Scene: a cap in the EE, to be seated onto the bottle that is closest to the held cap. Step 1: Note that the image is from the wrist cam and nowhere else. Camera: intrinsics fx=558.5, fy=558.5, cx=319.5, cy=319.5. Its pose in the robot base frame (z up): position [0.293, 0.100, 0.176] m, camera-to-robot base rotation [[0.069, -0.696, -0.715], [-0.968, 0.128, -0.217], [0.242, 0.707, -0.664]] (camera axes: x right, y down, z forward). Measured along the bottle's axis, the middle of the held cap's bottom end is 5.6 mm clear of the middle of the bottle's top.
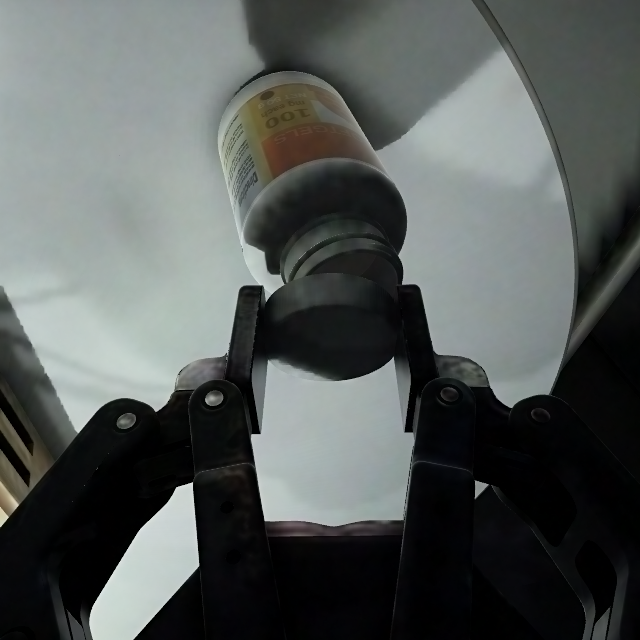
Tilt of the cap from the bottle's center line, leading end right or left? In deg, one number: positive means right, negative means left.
14

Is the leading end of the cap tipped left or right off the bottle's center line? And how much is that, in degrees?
Right, 14°

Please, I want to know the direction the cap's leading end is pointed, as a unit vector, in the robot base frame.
[0.13, -0.21, -0.97]

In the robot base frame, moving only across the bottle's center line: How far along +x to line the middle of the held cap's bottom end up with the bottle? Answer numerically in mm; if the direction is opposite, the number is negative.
3

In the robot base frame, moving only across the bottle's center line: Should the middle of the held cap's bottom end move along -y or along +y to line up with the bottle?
-y

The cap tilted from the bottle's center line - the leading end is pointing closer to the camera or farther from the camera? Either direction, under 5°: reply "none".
none

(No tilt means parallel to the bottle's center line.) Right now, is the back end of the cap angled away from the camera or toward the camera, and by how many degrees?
Away from the camera, 3 degrees

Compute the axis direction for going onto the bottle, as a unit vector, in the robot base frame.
[0.00, 0.00, -1.00]

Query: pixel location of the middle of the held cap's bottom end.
[329, 316]

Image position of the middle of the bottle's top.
[349, 293]

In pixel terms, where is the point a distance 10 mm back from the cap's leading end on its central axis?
[330, 344]

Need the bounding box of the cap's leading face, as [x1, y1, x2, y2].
[262, 272, 396, 353]

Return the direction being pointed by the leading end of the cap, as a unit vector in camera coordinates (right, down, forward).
[-0.02, -0.80, 0.60]

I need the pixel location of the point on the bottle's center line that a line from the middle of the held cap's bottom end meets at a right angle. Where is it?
[354, 306]

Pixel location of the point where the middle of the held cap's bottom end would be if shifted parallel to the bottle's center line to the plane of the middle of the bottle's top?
[325, 304]

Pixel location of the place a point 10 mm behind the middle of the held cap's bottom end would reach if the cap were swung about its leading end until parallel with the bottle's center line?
[338, 341]
